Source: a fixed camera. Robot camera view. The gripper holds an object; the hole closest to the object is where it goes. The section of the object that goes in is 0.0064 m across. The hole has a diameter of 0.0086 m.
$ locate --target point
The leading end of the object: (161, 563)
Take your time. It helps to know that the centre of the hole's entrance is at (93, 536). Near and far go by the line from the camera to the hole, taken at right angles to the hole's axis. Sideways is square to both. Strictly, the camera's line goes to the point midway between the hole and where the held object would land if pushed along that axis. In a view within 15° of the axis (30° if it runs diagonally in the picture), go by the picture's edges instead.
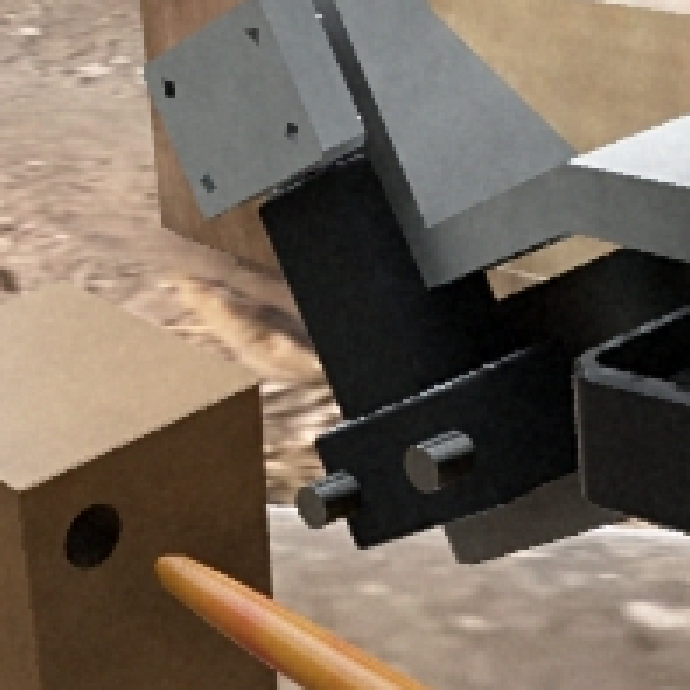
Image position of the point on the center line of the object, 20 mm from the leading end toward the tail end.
(272, 633)
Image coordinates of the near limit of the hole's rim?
(71, 523)
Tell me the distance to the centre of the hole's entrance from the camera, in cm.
30.6 cm
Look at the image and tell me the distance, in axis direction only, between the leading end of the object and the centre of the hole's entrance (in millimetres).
6
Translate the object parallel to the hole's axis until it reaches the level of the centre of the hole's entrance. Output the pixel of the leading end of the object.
(131, 546)
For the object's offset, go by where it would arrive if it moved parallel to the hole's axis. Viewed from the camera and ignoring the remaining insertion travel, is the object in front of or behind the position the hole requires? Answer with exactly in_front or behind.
behind
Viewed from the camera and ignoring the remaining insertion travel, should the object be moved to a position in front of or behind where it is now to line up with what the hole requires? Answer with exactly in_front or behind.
in_front
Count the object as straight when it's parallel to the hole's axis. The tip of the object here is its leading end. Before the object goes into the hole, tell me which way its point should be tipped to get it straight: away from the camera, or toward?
Away
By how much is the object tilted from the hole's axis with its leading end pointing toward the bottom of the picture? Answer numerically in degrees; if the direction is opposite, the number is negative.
-1
